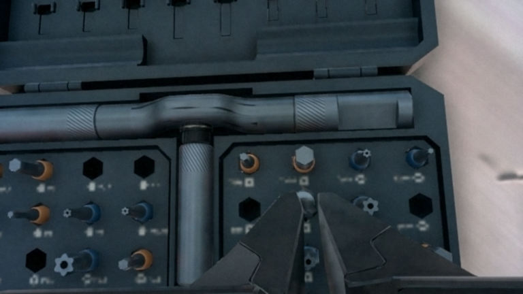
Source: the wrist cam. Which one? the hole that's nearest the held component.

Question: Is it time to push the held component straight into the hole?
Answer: No. Tilt the held component's rear end 3° left and 12° up in the image, pivoting on its bottom. Move the held component 0.0016 m right and 0.0027 m down in the image. Then guide it straight in.
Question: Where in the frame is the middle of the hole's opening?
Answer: (305,208)
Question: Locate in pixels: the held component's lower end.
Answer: (300,197)
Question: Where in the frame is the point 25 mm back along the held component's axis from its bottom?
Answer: (308,214)
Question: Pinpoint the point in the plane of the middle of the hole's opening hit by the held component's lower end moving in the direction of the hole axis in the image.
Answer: (300,199)
